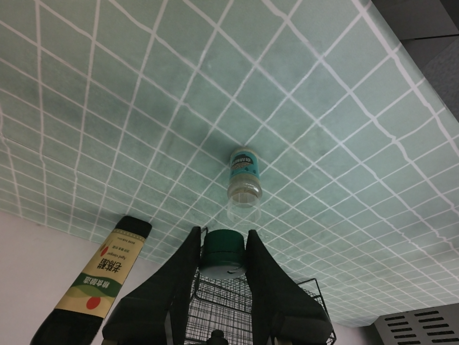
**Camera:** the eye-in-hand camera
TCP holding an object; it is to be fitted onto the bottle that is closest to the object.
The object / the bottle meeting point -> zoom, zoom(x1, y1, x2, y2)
zoom(160, 180, 270, 290)
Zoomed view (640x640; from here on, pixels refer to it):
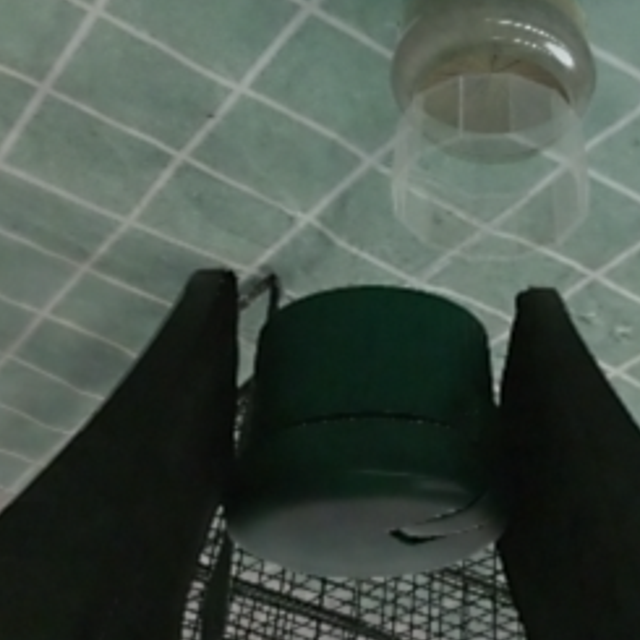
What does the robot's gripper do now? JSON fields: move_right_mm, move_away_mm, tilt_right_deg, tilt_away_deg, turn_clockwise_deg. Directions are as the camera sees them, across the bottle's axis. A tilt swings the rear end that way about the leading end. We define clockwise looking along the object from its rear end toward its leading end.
{"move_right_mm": 16.4, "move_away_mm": -6.5, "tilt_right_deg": -5, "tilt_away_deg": -4, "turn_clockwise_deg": 0}
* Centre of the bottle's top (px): [490, 201]
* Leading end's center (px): [373, 344]
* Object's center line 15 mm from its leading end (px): [371, 456]
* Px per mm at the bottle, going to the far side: 4.1
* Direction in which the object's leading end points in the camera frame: [-0.01, -0.65, 0.76]
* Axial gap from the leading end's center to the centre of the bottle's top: 21 mm
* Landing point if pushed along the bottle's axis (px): [386, 221]
